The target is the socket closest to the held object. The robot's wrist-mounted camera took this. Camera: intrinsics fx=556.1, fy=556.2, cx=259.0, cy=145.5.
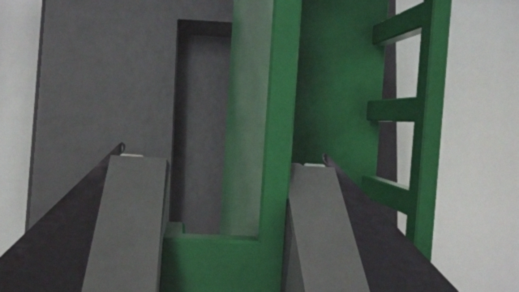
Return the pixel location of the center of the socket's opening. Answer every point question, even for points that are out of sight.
(246, 160)
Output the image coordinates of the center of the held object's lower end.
(303, 106)
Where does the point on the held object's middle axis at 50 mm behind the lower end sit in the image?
(398, 99)
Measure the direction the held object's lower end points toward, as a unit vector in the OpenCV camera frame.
[-0.14, -0.06, 0.99]
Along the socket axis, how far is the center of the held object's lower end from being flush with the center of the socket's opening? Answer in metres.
Hard to tell when looking along the axis: about 0.0240 to 0.0380 m. A look from the side would help.
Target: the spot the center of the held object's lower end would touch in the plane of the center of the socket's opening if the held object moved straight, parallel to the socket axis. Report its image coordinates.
(282, 127)
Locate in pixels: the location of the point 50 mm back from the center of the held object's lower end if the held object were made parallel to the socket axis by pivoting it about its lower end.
(390, 20)
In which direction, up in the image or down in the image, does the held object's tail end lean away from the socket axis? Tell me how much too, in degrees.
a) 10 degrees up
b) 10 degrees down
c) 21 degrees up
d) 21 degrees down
b
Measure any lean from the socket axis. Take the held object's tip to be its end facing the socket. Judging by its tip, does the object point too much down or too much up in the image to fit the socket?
up
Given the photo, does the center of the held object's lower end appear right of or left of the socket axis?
right
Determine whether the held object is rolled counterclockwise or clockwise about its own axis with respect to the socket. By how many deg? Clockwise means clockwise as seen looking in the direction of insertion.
clockwise, 1 degree
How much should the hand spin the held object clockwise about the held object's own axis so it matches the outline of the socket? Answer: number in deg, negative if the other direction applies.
-1
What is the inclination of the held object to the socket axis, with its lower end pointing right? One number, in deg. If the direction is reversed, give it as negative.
-1
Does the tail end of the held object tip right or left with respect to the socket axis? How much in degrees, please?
right, 1 degree
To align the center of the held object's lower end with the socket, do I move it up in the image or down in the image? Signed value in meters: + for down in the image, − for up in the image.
0.0086
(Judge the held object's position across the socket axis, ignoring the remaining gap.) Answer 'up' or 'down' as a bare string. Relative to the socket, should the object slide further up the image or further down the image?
down
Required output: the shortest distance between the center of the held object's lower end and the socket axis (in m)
0.0123 m
